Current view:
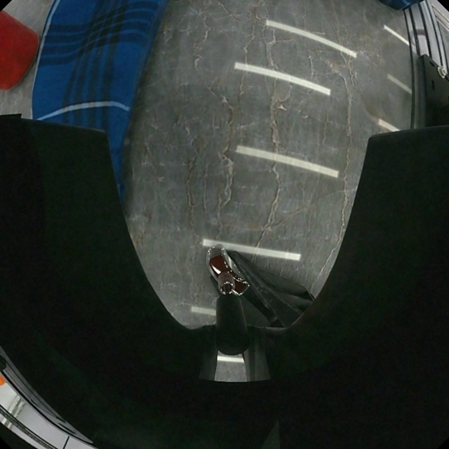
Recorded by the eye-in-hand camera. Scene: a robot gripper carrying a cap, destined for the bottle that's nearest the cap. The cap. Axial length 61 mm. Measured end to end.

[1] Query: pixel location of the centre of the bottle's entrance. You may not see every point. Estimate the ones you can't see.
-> (226, 288)

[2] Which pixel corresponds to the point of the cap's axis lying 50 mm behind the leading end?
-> (231, 330)

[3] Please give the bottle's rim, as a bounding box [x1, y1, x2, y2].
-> [221, 283, 231, 292]

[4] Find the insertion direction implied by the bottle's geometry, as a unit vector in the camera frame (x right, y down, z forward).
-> [-0.02, -0.25, 0.97]

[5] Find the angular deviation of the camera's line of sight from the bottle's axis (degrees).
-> 32°

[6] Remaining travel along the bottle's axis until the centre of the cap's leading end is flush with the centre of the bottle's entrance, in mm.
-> 2 mm

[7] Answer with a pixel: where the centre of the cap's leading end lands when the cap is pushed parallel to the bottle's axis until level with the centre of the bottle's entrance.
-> (226, 284)

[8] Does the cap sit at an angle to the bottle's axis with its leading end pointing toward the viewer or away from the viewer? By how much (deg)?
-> Away, 4°

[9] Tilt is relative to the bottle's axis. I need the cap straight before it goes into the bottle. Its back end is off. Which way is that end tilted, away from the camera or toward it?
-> Toward the camera.

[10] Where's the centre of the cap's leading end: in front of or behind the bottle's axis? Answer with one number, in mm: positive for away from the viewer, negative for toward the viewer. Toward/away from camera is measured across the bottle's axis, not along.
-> -3

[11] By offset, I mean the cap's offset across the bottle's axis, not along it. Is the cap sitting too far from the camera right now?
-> No
